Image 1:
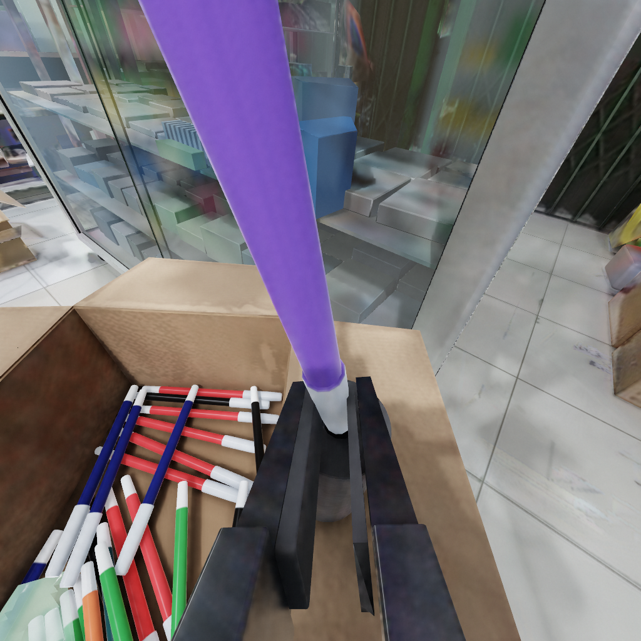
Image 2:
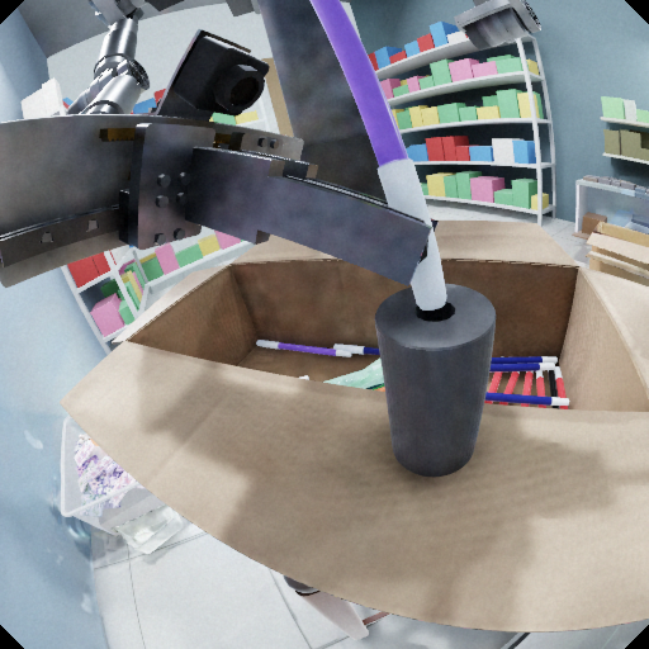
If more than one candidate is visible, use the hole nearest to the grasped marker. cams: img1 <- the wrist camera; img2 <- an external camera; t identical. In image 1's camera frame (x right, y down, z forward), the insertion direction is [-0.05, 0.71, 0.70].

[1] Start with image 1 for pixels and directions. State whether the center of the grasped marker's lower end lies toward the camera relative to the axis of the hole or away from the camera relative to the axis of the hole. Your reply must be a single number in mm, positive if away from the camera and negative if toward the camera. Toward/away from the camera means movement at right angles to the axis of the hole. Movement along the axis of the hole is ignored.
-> -0.7

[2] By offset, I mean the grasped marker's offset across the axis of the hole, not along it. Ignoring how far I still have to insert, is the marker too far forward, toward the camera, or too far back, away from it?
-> It's too far forward.

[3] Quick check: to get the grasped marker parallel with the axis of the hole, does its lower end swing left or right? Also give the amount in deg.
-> left, 8°

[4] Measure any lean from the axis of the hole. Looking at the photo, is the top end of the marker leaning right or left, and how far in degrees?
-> Left, 8°

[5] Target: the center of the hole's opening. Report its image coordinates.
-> (340, 421)

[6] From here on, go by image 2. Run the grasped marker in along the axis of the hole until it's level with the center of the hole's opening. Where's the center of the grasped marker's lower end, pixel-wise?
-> (433, 309)

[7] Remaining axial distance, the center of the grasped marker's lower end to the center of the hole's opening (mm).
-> 1.1 mm

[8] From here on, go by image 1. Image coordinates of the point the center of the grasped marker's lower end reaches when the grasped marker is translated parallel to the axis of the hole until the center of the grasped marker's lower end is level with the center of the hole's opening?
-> (338, 423)

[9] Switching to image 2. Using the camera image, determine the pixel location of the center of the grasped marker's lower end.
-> (433, 305)

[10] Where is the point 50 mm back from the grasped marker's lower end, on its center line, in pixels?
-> (382, 130)

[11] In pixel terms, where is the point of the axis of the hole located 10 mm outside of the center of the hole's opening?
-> (433, 277)

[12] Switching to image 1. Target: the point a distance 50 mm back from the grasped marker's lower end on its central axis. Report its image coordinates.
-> (316, 348)

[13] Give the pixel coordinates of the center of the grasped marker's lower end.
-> (338, 421)

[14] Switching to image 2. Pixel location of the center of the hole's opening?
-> (434, 310)

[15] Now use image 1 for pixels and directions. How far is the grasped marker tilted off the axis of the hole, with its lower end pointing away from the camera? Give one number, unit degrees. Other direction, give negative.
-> 13

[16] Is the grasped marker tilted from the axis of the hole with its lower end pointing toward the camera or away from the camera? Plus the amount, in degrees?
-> away, 13°

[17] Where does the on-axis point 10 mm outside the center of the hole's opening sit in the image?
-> (343, 406)
